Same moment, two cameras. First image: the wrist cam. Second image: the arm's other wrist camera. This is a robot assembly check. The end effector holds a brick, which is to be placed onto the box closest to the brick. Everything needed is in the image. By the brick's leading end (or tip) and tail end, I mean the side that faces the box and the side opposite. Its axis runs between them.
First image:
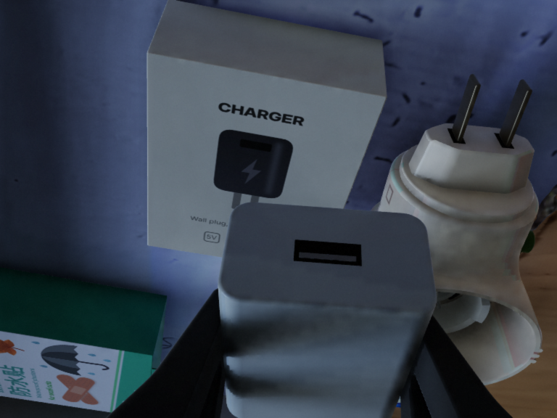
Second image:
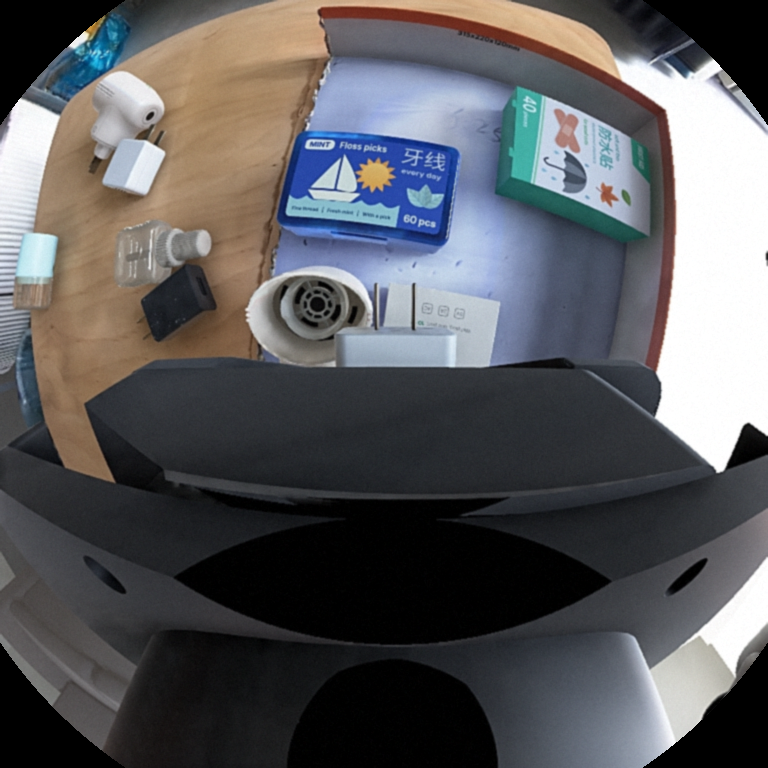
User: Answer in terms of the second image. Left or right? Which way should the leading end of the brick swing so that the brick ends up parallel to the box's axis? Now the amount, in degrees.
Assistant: 0°
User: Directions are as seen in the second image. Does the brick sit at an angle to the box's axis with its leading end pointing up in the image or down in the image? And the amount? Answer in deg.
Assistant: 3° up
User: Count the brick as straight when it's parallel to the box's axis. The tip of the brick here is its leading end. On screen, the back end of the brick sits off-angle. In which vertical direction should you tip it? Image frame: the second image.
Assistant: Up
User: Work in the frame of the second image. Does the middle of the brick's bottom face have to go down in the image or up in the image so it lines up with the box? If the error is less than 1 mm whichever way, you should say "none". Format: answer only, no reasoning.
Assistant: Up
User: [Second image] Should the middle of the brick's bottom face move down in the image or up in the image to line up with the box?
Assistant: Up
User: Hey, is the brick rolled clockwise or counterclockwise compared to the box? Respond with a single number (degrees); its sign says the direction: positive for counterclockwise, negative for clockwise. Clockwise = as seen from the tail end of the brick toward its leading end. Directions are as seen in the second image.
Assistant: +8
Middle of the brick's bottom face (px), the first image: [318, 278]
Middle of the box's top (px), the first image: [248, 183]
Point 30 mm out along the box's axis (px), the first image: [235, 272]
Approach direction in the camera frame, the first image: [0.07, -0.75, 0.66]
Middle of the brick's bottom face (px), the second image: [394, 386]
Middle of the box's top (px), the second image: [434, 364]
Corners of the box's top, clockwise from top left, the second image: [388, 281], [500, 301], [473, 438], [369, 425]
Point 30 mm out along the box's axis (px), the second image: [444, 376]
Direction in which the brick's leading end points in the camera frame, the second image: [0.03, -0.27, 0.96]
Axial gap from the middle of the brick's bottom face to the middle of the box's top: 32 mm
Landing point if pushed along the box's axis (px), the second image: [394, 371]
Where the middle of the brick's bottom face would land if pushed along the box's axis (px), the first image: [322, 179]
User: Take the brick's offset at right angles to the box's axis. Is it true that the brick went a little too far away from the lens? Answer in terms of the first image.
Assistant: No
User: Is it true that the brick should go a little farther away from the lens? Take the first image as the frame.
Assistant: Yes
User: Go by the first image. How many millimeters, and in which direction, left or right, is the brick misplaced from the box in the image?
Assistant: 20 mm, right
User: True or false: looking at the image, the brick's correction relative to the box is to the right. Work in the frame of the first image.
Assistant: False
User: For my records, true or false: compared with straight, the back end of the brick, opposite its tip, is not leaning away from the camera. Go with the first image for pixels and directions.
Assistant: True
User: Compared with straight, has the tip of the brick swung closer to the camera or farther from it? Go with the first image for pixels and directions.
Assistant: farther
